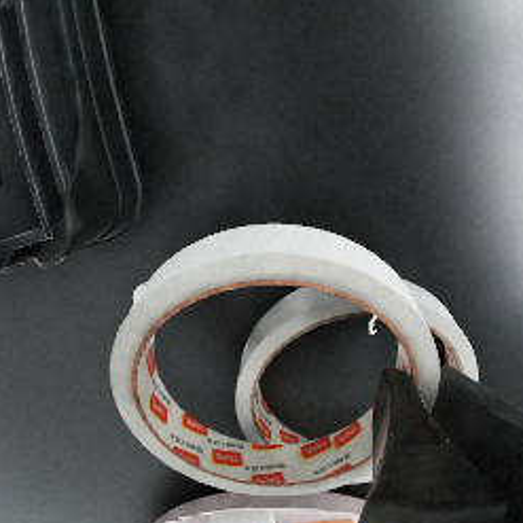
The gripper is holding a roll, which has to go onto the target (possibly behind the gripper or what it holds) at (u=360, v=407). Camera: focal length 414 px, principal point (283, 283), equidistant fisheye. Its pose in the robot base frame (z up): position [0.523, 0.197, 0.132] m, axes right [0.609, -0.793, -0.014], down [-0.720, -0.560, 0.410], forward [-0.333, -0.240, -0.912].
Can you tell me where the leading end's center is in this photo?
(275, 366)
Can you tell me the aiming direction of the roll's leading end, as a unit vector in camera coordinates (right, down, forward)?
[-0.01, -0.47, 0.88]
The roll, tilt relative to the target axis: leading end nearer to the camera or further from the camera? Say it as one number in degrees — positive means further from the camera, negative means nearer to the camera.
-4.2
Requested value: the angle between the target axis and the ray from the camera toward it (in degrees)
42.5
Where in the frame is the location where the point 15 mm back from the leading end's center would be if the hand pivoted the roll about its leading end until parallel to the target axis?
(273, 397)
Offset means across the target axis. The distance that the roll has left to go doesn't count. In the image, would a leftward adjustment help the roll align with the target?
No
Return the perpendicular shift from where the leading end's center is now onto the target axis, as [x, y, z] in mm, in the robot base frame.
[-1.8, -39.7, 0.0]
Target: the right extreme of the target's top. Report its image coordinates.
(478, 389)
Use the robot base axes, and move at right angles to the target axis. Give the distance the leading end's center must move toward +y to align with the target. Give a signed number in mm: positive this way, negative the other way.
-39.7
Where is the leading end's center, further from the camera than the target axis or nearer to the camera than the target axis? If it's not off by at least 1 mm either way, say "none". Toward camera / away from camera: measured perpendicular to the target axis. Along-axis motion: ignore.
Nearer
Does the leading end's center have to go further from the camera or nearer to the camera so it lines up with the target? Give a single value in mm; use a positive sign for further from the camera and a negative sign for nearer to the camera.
29.3
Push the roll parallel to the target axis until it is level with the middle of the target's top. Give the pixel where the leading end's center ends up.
(276, 349)
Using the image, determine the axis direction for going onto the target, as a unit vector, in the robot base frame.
[0.00, 0.00, -1.00]
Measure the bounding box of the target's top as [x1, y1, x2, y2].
[234, 296, 476, 484]
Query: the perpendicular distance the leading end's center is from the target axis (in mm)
39.7
